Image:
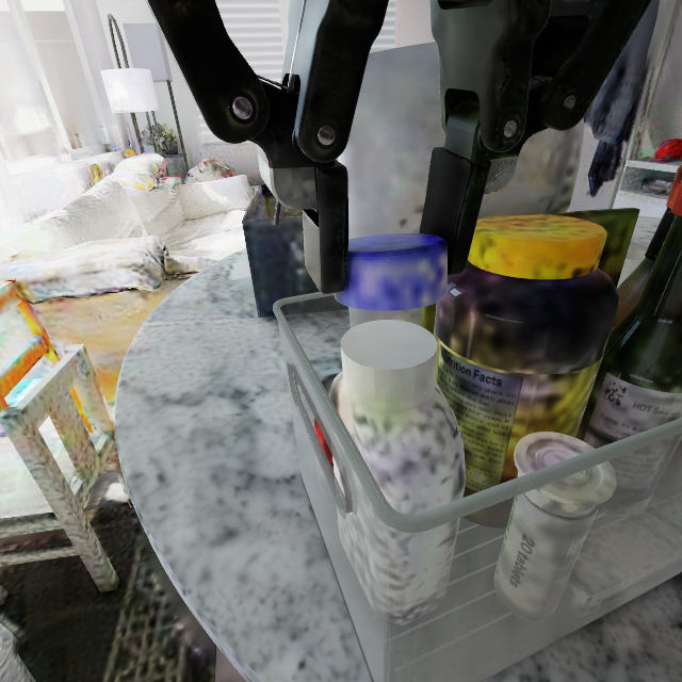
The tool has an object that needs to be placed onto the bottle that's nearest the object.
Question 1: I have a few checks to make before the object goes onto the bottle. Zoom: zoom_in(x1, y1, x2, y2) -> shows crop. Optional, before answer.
zoom_in(340, 220, 530, 410)
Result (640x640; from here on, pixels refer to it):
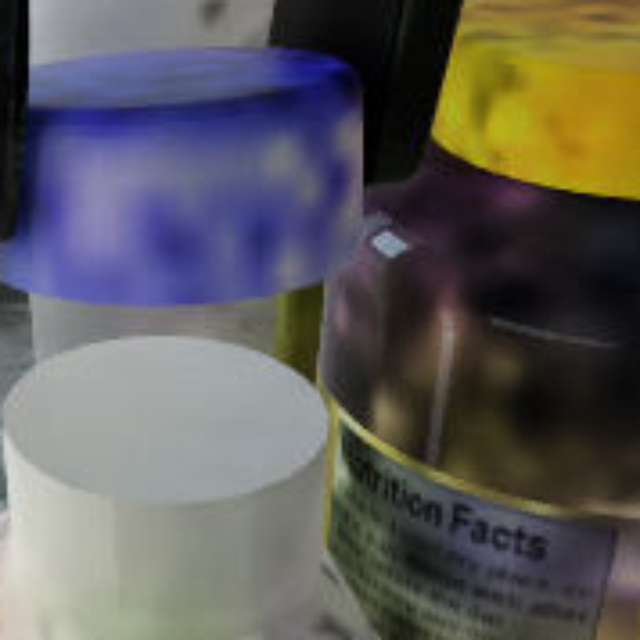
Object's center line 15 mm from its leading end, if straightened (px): (171, 105)
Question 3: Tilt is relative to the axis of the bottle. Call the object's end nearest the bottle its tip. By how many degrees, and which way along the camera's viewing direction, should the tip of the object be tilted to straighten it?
7° away from the camera
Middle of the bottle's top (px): (164, 409)
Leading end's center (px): (168, 250)
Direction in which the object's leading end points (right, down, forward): [0.08, 0.92, 0.37]
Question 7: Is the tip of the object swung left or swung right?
It's swung right.
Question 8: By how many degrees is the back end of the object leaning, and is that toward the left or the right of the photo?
3°, toward the left.
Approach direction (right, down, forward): [0.04, 0.87, 0.49]
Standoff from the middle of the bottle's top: 0.0187 m
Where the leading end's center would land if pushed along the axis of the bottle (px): (165, 409)
